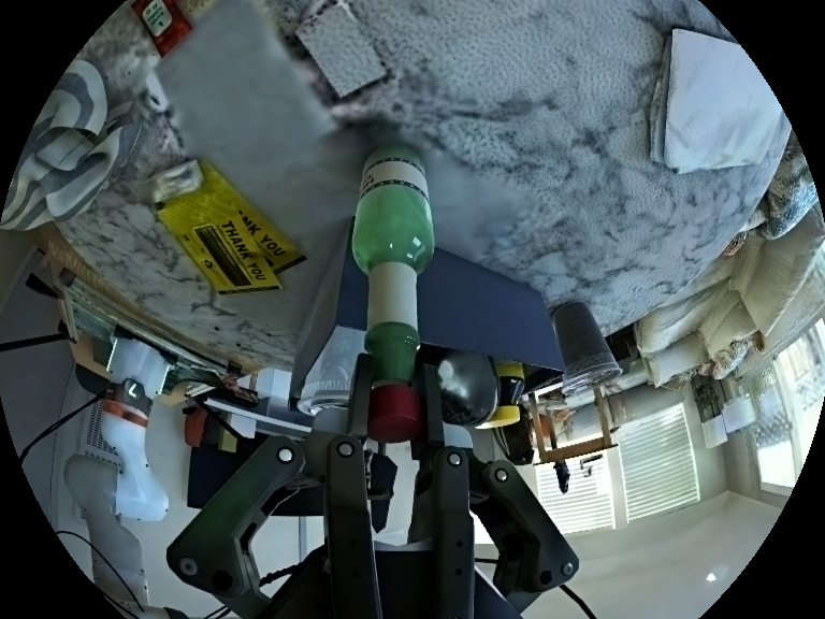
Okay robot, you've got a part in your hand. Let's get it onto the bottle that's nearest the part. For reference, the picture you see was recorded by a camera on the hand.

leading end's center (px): (391, 400)
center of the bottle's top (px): (392, 385)
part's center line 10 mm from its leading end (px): (392, 421)
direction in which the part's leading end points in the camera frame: [-0.05, -0.60, 0.80]
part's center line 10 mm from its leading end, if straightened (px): (392, 423)
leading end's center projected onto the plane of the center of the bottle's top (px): (391, 385)
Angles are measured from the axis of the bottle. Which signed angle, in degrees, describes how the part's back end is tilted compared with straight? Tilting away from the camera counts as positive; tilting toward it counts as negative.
-20°
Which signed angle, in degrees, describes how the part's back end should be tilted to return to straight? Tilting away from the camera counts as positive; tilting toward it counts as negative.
+20°
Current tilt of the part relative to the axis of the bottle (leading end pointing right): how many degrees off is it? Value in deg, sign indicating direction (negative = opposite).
0
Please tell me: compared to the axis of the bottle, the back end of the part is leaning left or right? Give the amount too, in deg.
0°
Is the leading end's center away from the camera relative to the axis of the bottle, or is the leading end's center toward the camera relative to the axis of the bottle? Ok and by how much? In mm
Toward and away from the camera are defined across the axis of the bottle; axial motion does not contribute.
0 mm
